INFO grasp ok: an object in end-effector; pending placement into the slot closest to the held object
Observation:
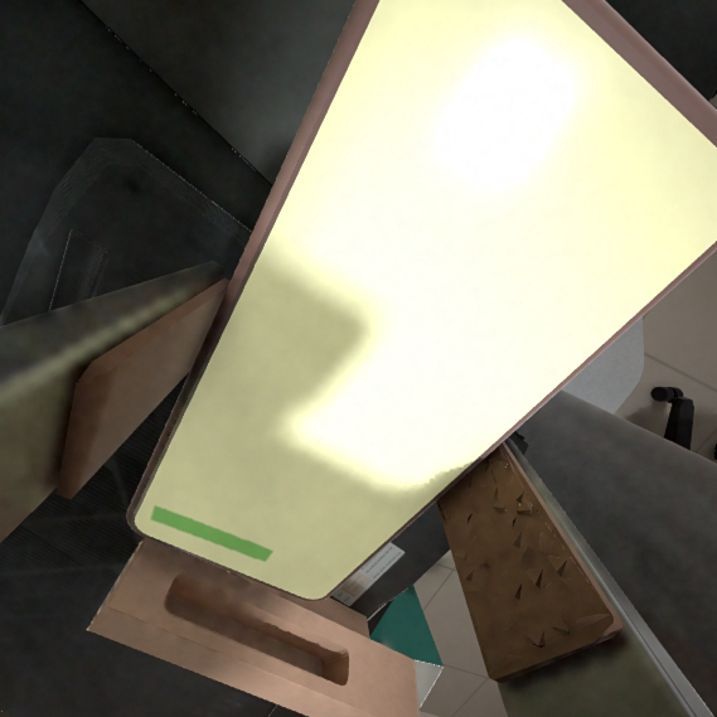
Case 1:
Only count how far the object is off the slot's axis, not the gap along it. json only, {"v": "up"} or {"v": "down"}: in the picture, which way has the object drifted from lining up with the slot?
{"v": "up"}
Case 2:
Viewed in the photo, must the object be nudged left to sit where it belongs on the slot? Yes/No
No
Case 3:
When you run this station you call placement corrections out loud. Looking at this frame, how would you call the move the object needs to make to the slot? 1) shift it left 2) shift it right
2
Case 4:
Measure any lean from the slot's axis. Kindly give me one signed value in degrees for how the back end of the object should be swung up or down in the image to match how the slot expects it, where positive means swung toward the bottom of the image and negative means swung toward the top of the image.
+7°
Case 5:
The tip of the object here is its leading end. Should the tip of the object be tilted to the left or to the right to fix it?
The tip should be tilted to the left.
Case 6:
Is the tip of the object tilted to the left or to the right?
The tip is tilted to the right.
